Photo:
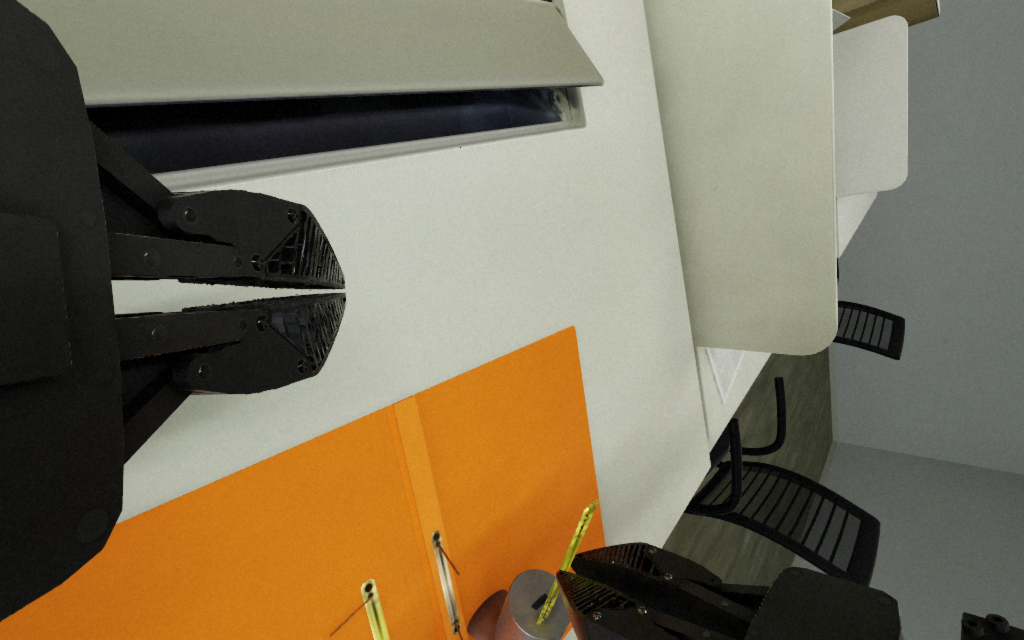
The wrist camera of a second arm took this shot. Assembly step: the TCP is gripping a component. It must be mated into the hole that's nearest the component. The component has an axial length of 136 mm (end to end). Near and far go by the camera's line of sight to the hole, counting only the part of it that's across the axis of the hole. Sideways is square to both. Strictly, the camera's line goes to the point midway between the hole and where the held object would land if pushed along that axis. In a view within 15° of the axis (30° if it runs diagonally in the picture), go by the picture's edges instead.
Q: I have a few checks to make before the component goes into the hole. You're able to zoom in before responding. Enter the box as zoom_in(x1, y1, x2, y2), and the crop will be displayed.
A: zoom_in(480, 540, 580, 640)
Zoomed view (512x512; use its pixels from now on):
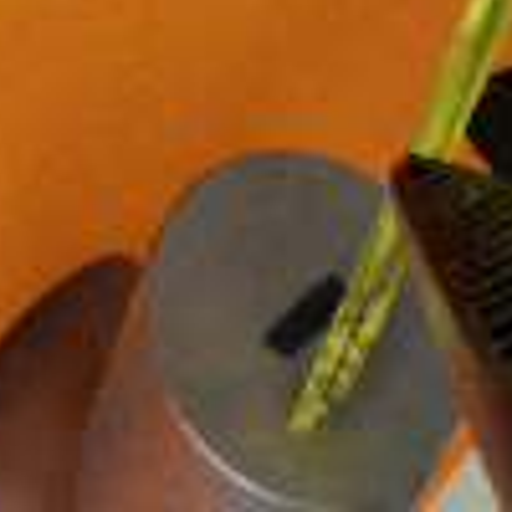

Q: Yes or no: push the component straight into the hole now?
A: No. Move the component 7.3 mm left and 10.7 mm away from the camera. Then slide it straight in.

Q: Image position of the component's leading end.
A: (322, 408)

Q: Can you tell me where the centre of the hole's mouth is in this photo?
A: (308, 316)

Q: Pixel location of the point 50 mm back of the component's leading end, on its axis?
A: (402, 220)

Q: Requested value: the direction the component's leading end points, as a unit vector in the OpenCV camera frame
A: [-0.19, 0.85, 0.48]

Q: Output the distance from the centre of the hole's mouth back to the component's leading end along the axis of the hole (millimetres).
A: 0.6 mm

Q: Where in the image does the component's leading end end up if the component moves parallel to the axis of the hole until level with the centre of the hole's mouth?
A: (321, 410)

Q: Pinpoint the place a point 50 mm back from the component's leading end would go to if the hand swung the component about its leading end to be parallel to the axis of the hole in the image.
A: (406, 230)
